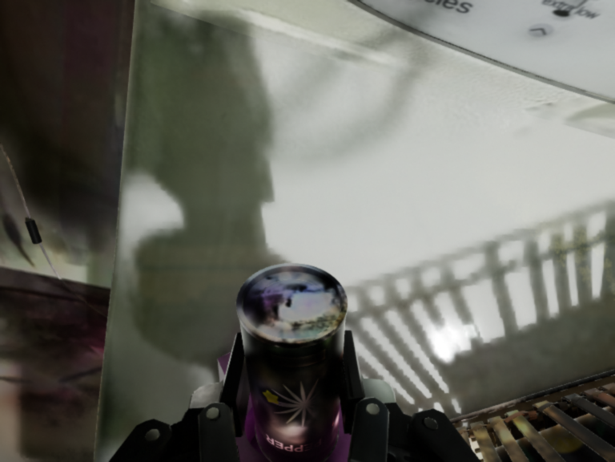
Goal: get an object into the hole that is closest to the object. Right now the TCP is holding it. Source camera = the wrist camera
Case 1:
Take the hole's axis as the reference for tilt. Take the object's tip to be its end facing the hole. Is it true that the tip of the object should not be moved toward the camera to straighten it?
No
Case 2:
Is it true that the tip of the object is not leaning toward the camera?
Yes
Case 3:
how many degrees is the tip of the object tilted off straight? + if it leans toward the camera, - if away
-14°
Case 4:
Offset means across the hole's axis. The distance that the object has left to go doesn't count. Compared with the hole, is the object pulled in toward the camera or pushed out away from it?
Pulled in
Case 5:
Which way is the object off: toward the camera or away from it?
Toward the camera, 7.2 mm.
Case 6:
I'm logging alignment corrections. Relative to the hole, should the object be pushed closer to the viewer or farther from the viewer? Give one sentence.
It should be pushed farther from the viewer.
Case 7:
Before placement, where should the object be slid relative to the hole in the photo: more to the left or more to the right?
It should be slid more to the left.
